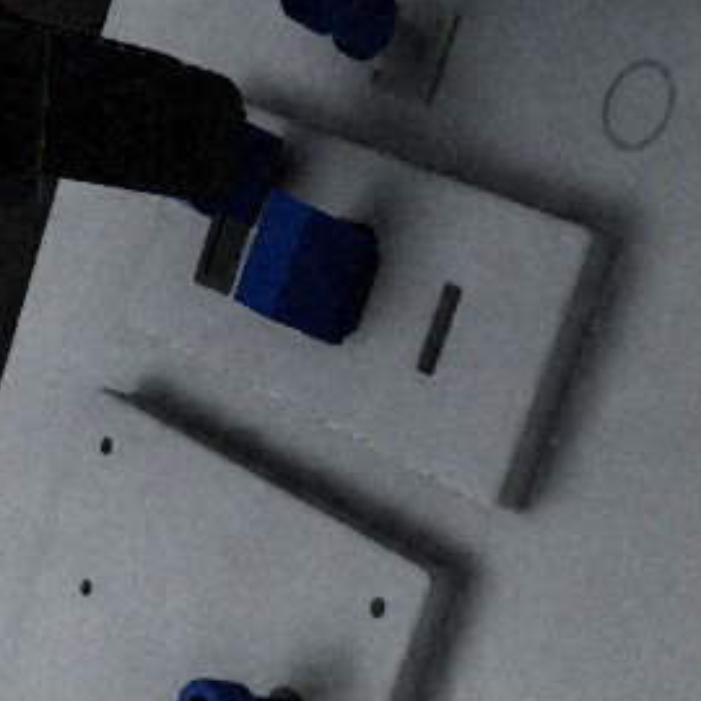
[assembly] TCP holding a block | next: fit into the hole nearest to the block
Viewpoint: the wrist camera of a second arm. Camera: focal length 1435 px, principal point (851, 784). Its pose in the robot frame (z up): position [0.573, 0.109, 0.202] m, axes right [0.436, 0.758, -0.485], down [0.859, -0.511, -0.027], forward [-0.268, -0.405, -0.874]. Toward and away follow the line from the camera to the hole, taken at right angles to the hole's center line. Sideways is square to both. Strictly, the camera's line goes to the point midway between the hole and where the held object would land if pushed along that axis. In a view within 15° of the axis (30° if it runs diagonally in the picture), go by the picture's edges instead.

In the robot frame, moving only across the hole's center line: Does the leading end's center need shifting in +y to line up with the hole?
No

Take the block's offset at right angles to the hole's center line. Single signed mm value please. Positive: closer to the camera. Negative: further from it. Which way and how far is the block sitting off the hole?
7.9

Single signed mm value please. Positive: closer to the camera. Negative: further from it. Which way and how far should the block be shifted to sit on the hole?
-7.9

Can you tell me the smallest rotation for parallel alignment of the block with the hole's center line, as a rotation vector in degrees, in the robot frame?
[-1, 1, 0]

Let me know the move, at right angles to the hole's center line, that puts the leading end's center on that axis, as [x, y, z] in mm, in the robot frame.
[-0.3, -14.1, 0.0]

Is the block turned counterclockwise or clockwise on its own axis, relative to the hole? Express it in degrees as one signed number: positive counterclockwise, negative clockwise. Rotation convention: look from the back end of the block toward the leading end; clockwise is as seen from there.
-1
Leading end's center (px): (260, 179)
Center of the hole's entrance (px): (228, 231)
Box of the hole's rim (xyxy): [202, 179, 254, 284]
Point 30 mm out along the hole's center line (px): (85, 171)
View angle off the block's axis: 57°
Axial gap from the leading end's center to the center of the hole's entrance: 2.5 mm
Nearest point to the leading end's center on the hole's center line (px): (217, 227)
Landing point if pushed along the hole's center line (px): (270, 184)
